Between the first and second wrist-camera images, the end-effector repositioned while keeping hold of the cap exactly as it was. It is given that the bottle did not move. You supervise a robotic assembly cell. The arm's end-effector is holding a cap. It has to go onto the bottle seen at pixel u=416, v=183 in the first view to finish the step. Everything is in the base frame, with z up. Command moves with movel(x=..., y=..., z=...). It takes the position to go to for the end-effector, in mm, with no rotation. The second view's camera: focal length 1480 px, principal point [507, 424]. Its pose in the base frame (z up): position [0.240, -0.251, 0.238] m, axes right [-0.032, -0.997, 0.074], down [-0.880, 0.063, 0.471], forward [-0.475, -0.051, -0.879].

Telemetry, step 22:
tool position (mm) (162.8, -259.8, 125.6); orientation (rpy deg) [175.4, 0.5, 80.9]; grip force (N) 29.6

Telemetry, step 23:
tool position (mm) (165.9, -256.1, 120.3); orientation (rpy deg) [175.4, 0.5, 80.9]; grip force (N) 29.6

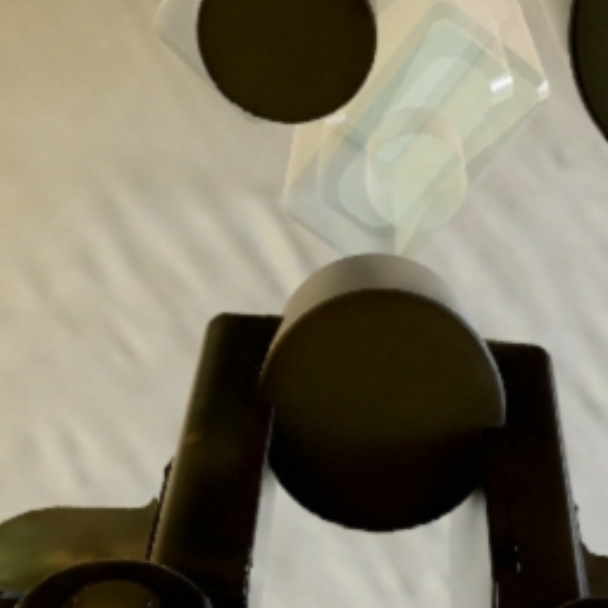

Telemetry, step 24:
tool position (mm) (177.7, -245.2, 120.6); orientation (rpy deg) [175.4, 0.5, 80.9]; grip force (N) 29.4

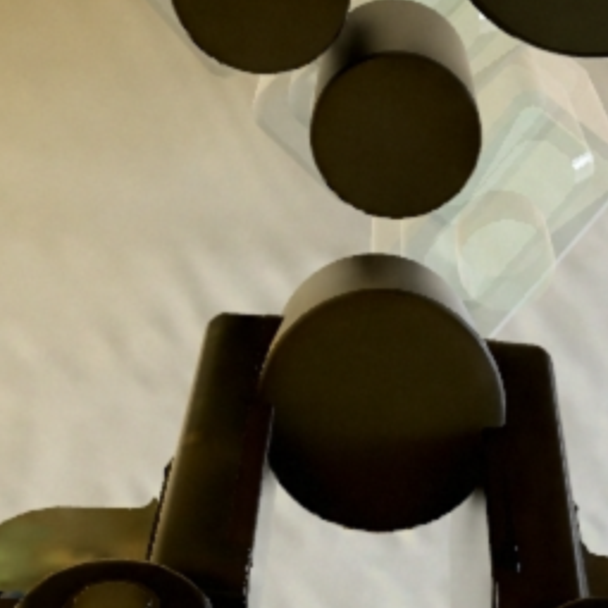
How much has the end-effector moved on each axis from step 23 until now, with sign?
(11.8, 10.9, 0.3)

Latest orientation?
[175.4, 0.5, 80.9]
